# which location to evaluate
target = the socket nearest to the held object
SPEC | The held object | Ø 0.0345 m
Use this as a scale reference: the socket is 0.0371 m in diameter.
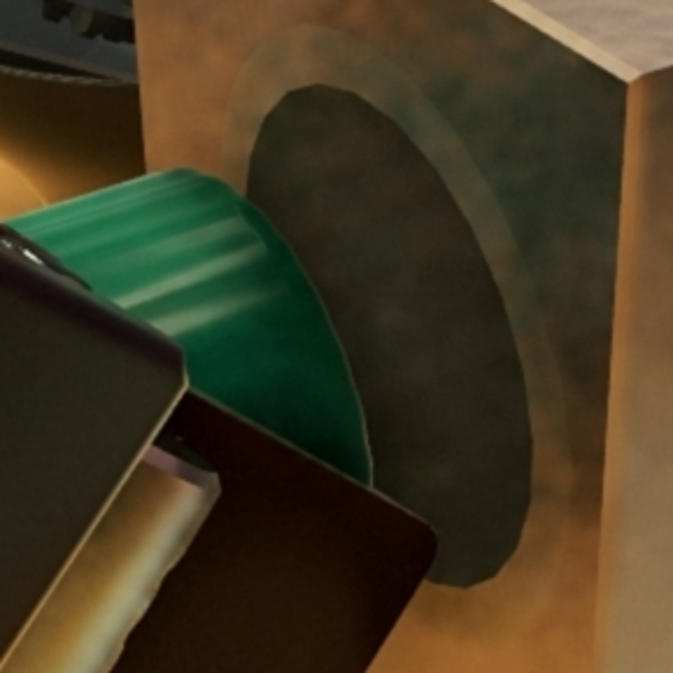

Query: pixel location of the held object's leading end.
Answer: [258, 381]
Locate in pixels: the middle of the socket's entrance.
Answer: [377, 340]
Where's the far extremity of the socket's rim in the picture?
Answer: [276, 376]
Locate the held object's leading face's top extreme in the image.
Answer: [177, 168]
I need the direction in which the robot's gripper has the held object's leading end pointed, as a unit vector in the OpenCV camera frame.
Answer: [0.74, -0.29, 0.61]
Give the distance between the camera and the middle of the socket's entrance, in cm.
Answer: 14.1 cm
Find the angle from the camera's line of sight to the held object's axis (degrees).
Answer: 67
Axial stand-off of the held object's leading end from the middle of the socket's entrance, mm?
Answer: 3.3 mm
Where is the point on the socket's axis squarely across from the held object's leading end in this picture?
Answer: [336, 355]
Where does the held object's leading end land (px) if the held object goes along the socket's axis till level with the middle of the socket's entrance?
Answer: [296, 367]
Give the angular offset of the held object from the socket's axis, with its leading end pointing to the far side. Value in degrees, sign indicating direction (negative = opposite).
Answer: 0
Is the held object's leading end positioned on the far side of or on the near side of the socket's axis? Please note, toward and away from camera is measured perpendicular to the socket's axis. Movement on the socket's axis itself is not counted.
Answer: Far side
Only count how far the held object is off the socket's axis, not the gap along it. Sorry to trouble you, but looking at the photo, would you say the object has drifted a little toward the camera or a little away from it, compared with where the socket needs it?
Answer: away
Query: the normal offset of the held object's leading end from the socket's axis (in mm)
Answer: 14.5
